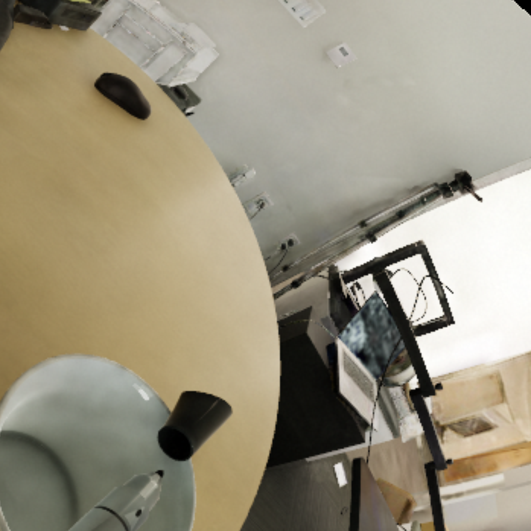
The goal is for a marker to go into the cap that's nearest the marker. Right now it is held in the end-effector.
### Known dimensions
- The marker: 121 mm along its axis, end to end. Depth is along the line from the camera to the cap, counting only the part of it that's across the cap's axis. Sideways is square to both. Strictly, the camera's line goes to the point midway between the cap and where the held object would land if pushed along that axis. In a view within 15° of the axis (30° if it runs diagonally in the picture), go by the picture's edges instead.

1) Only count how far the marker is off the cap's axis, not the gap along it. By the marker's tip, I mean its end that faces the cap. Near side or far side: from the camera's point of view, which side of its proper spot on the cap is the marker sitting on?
Far side

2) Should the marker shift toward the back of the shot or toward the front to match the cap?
Toward the front

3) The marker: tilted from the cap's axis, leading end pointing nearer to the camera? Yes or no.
No

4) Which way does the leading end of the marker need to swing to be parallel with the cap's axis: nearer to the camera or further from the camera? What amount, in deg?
6 degrees nearer

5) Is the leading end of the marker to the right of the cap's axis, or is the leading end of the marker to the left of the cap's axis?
Right

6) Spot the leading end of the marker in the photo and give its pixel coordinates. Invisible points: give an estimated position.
(163, 469)

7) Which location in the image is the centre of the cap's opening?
(175, 444)

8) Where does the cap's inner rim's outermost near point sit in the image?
(184, 434)

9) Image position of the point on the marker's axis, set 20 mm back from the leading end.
(135, 498)

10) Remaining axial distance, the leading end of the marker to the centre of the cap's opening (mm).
10.6 mm

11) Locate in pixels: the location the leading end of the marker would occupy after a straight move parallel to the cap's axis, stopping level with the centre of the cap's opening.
(177, 455)

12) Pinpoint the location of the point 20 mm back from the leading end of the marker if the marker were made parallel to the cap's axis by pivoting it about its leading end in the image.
(133, 501)
